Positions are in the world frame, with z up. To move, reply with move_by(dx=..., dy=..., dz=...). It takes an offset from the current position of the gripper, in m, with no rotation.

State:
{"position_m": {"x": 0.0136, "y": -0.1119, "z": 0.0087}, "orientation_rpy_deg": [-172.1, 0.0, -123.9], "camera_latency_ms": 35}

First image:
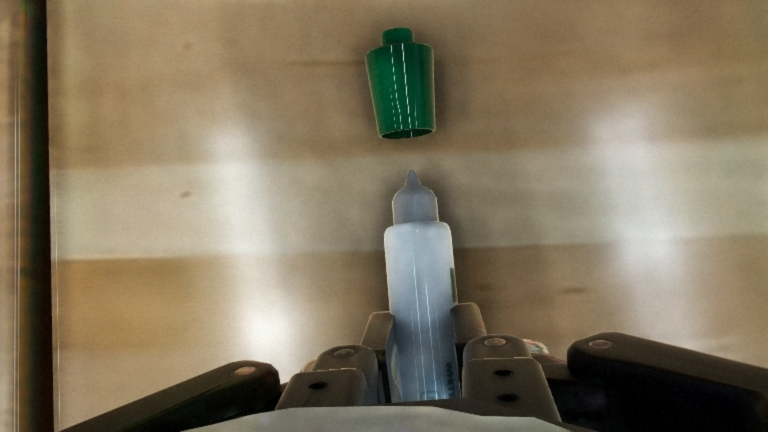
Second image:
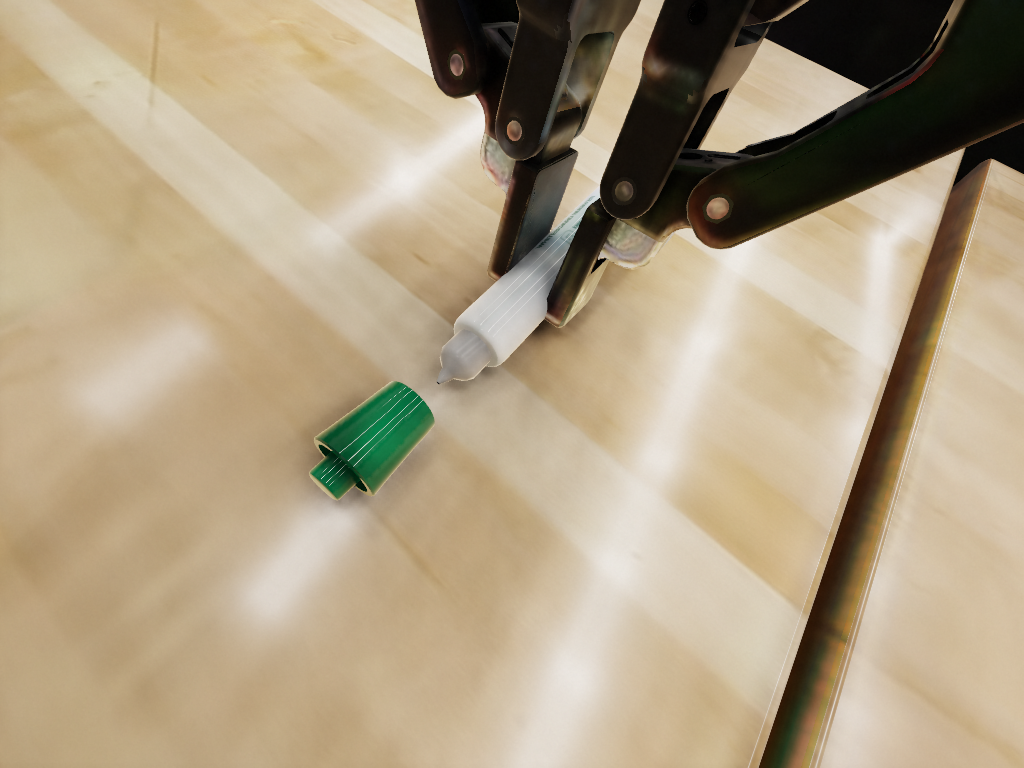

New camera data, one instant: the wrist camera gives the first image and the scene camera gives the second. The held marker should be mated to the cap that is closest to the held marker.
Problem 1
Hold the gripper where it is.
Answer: move_by(dx=0.0000, dy=0.0000, dz=0.0000)
